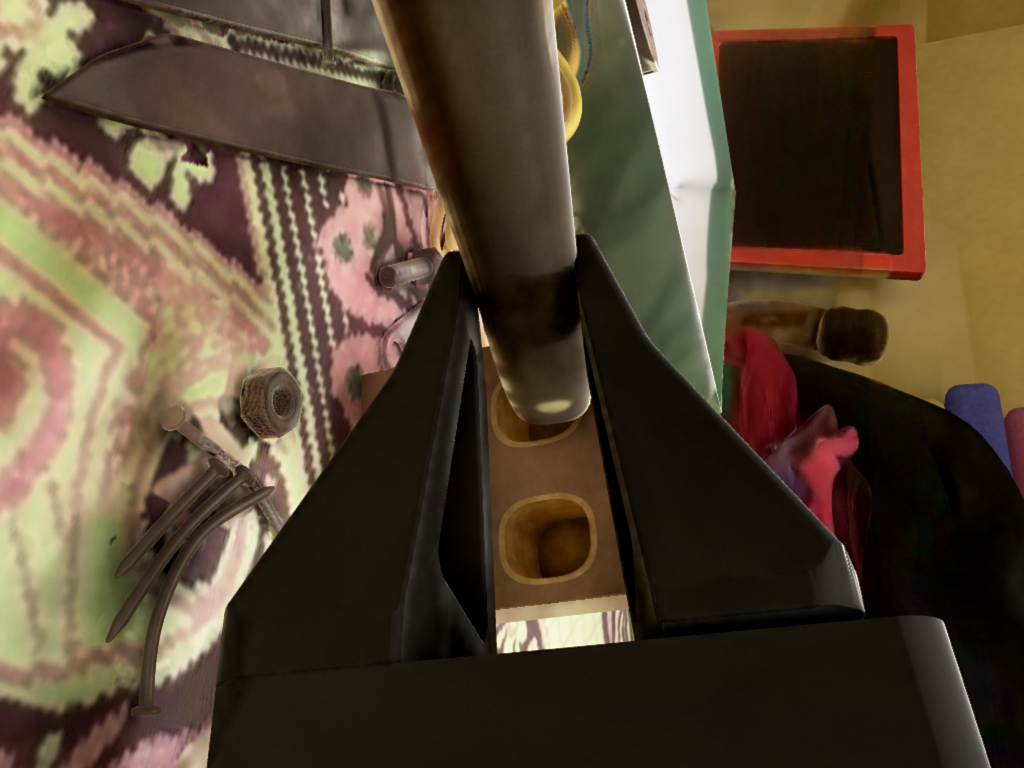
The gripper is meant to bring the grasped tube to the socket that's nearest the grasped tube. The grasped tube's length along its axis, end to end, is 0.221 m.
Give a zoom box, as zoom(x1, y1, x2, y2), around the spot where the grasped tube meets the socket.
zoom(330, 230, 740, 640)
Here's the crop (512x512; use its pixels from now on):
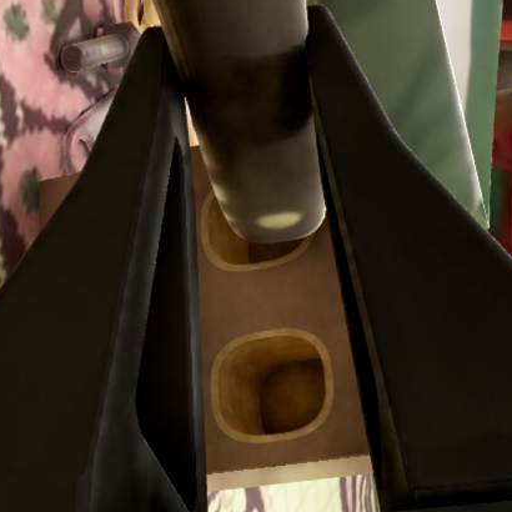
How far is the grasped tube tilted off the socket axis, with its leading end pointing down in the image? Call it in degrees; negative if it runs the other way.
0
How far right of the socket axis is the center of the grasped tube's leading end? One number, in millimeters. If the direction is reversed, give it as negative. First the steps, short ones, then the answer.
Leading end at [276, 205], socket at [257, 218]
Gap along the axis ≈ 2.9 mm
Pushed straight in, it lands at [281, 209]
Its miss has a component of 24.5 px right
Scale that way ≈ 5.01 px/mm
Offset = 24.5 / 5.01 = 4.9 mm
=> 4.9
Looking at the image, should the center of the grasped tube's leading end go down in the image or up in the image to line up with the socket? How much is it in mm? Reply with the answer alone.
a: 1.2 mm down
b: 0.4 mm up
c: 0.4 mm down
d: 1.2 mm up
a
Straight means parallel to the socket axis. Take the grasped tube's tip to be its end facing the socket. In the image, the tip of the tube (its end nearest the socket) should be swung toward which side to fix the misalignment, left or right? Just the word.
right
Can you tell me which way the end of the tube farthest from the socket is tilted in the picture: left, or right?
Right
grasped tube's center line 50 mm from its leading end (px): [250, 87]
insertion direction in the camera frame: [0.37, 0.32, 0.87]
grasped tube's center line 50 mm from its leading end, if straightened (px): [161, 99]
